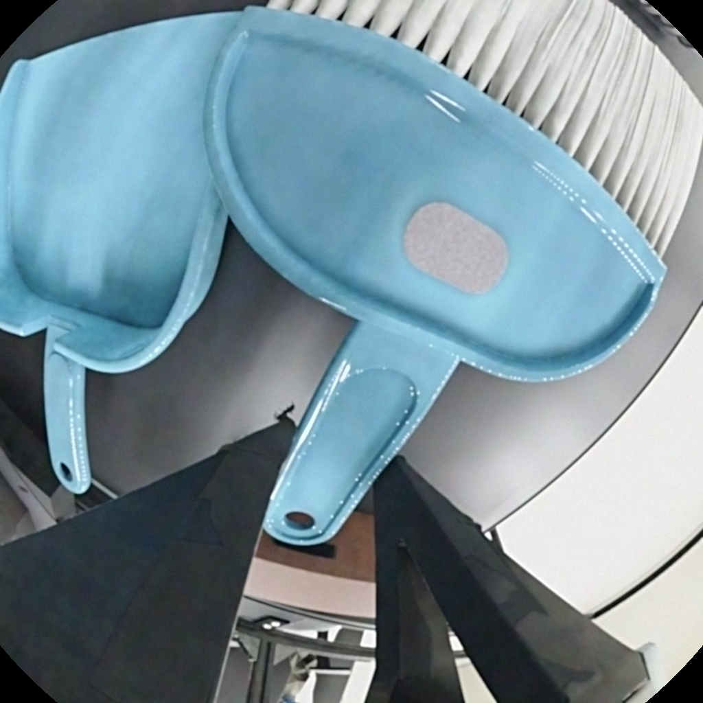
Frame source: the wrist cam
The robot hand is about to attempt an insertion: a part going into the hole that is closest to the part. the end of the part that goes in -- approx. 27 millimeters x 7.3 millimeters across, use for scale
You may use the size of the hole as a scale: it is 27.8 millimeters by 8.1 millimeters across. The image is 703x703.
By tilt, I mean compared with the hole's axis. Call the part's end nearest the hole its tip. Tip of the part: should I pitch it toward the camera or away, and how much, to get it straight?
Away, 3°
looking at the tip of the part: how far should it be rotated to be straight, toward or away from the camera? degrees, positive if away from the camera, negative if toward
+3°
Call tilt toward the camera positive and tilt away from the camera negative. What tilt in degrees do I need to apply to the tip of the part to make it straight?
-3°
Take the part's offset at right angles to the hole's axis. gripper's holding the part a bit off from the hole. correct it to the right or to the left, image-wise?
to the right
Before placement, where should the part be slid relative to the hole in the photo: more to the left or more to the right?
It should be slid more to the right.
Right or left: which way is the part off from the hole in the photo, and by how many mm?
Left, 8 mm
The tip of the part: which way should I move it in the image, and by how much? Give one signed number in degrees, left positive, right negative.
-3°
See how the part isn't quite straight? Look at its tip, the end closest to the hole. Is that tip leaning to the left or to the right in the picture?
Left
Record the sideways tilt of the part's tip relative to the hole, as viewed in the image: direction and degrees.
Left, 3°
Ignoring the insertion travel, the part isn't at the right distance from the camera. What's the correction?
Move it farther from the camera.
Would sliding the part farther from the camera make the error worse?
No
